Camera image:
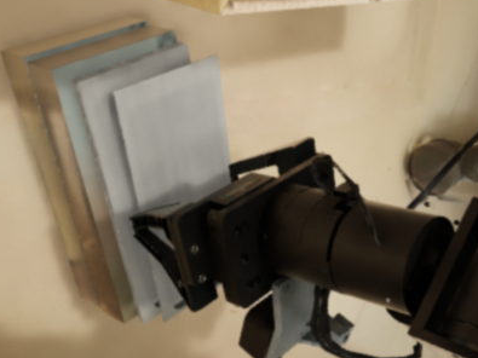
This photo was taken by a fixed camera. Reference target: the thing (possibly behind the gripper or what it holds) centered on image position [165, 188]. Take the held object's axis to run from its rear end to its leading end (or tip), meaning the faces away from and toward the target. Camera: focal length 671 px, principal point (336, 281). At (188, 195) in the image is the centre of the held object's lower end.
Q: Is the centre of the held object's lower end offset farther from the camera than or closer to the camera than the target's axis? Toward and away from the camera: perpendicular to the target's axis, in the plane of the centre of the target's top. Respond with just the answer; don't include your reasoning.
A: farther

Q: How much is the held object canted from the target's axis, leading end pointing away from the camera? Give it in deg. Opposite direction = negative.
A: -1

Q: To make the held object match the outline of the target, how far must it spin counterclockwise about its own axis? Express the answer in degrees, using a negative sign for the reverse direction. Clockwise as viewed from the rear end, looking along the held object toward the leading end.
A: 1

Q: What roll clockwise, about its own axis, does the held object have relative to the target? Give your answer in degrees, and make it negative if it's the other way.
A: 1

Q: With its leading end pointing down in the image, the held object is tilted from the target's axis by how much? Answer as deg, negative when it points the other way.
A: -2

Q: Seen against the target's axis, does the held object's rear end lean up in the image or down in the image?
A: down
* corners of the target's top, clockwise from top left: (78, 82), (188, 43), (227, 264), (144, 319)
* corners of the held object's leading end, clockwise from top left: (112, 91), (215, 54), (242, 270), (163, 322)
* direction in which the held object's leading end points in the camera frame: [-0.79, -0.36, 0.50]
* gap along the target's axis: 4.8 mm
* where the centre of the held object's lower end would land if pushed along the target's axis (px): (183, 194)
